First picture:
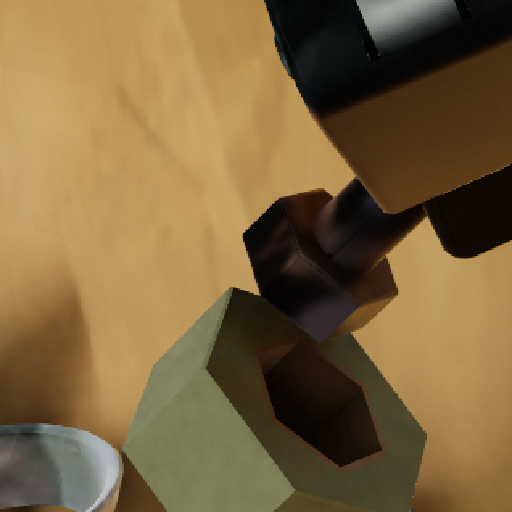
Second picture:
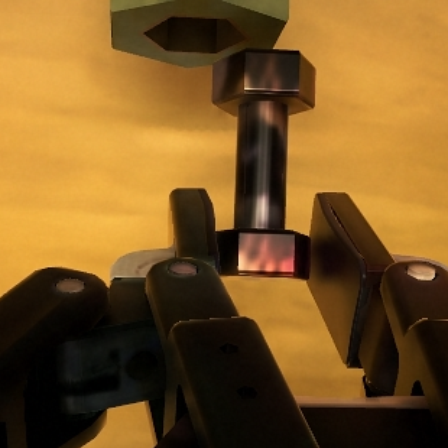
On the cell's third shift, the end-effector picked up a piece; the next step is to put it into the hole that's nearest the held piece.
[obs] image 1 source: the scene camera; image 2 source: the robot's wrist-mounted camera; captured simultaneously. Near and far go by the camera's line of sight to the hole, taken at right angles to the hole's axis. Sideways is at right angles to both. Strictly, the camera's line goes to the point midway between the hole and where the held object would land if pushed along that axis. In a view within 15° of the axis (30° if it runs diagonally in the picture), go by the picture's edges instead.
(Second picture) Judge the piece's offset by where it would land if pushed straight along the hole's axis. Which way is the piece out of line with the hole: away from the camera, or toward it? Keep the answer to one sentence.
It is out of line toward the camera.
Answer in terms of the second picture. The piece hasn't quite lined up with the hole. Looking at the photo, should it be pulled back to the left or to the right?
It should be pulled back to the left.
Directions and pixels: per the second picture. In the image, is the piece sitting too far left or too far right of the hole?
Right
